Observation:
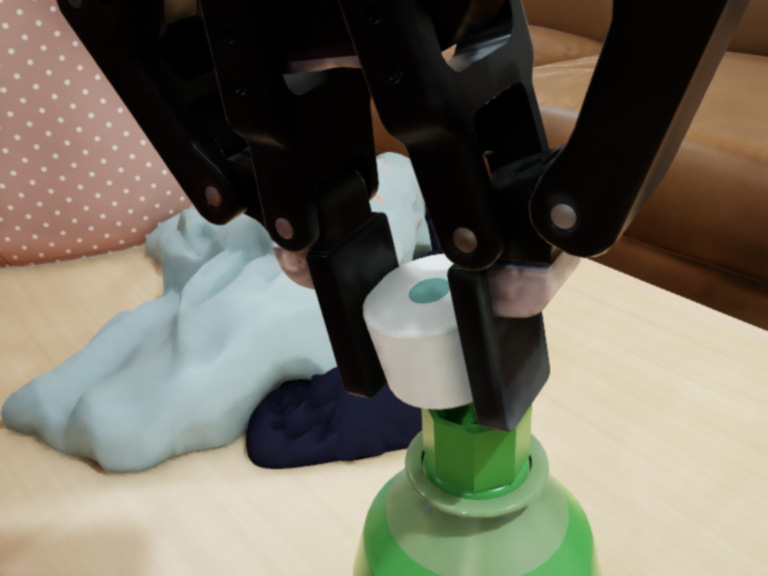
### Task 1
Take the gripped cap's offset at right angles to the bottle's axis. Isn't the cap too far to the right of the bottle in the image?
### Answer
No
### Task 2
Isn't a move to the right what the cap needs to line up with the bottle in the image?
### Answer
Yes
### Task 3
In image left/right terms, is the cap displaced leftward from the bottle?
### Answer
Yes
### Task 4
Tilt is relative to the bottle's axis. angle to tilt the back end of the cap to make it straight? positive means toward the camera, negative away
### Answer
-3°
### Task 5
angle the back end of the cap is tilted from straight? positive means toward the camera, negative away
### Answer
+3°
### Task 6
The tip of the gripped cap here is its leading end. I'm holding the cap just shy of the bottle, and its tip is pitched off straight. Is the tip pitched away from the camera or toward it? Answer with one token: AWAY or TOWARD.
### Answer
AWAY
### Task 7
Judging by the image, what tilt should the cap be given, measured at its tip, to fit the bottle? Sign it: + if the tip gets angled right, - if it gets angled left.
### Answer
-12°
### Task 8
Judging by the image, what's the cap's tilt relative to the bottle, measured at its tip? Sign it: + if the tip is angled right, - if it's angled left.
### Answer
12°
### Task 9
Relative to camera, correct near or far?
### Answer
Near
